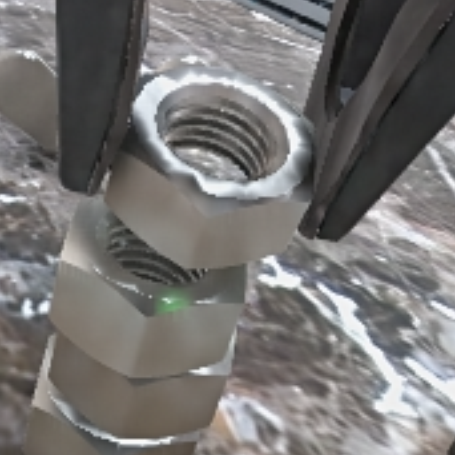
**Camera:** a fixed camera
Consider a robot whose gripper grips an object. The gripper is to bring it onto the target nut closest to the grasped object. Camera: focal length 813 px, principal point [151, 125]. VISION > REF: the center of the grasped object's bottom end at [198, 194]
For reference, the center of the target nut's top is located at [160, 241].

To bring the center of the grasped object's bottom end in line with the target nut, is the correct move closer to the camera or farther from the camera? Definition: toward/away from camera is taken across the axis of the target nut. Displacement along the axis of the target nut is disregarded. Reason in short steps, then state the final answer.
Lower end at [198, 194], target nut at [160, 241]
Gap along the axis ≈ 5.7 mm
Pushed straight on, it lands at [188, 228]
Its miss has a component of 20.0 px farther from the camera
Scale that way ≈ 4.33 px/mm
Offset = 20.0 / 4.33 = 4.6 mm
Answer: closer
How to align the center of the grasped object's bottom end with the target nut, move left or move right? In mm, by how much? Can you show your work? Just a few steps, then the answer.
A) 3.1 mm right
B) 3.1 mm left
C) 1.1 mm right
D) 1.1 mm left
Lower end at [198, 194], target nut at [160, 241]
Gap along the axis ≈ 5.7 mm
Pushed straight on, it lands at [188, 228]
Its miss has a component of 23.7 px right
Scale that way ≈ 7.55 px/mm
Offset = 23.7 / 7.55 = 3.1 mm
Answer: B
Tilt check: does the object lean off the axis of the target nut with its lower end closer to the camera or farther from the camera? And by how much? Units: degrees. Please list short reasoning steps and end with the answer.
If it were straight, the object would be seen about 58° from end-on
It's seen about 44° from end-on
Its top leans 58 - 44 = 14° closer to the camera, so its lower end points farther from the camera
Answer: farther, 14 deg
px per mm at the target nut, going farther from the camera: 4.5
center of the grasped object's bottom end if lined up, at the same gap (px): [170, 205]
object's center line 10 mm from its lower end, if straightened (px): [218, 129]
